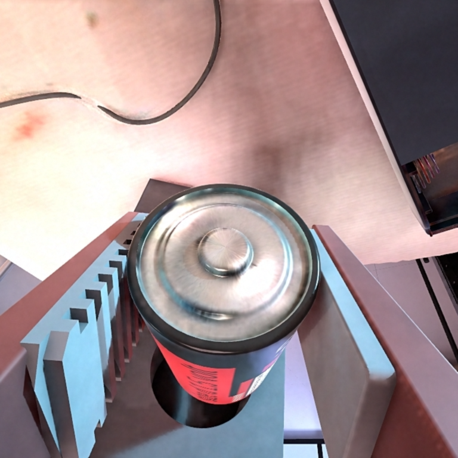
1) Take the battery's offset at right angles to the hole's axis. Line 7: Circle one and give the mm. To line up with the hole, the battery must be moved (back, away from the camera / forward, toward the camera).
Forward, toward the camera, 6.0 mm
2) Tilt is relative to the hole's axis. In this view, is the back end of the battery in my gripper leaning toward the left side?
Yes
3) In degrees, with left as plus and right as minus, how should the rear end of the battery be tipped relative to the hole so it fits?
-5°
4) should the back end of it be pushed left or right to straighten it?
right
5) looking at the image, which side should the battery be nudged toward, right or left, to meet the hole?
left
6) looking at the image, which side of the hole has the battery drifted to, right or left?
right
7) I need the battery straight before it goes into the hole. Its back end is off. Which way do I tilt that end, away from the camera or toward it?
Away from the camera.
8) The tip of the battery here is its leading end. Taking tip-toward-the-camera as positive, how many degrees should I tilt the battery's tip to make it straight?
8 degrees
